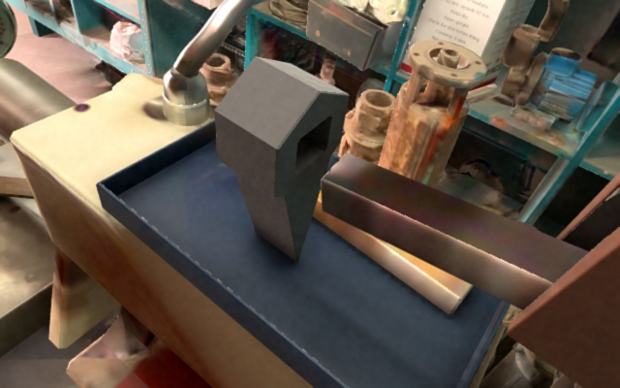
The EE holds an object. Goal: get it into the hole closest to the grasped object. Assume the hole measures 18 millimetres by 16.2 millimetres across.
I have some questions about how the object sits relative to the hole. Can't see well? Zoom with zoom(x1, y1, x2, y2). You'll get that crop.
zoom(290, 40, 560, 310)
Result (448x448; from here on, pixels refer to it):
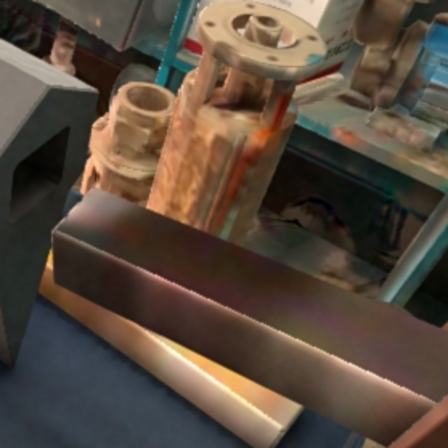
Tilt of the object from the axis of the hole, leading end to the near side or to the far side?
Far side
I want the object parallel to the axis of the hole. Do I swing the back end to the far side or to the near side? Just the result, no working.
Far side
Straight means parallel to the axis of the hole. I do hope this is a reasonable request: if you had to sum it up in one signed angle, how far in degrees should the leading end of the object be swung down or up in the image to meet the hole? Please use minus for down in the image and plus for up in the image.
+7°
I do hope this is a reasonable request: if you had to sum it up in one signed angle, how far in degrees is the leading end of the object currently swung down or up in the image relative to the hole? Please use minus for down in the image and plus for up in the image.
-7°
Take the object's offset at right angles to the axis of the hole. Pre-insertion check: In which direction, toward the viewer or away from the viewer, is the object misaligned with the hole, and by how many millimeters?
Away from the viewer, 6 mm
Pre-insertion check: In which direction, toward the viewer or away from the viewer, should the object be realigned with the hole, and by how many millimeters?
Toward the viewer, 6 mm
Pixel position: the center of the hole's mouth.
[39, 175]
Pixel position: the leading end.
[71, 233]
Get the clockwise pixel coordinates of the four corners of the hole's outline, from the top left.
[13, 166], [71, 122], [61, 183], [7, 227]
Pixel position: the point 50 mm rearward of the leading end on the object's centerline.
[312, 343]
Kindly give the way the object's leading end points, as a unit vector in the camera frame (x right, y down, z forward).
[-0.81, -0.39, 0.44]
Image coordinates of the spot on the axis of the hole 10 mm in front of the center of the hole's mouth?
[80, 199]
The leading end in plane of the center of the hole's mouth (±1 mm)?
No
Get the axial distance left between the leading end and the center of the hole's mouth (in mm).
10 mm
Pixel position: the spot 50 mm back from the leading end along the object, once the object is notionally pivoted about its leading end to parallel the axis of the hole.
[296, 373]
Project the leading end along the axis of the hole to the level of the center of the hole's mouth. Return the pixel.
[32, 209]
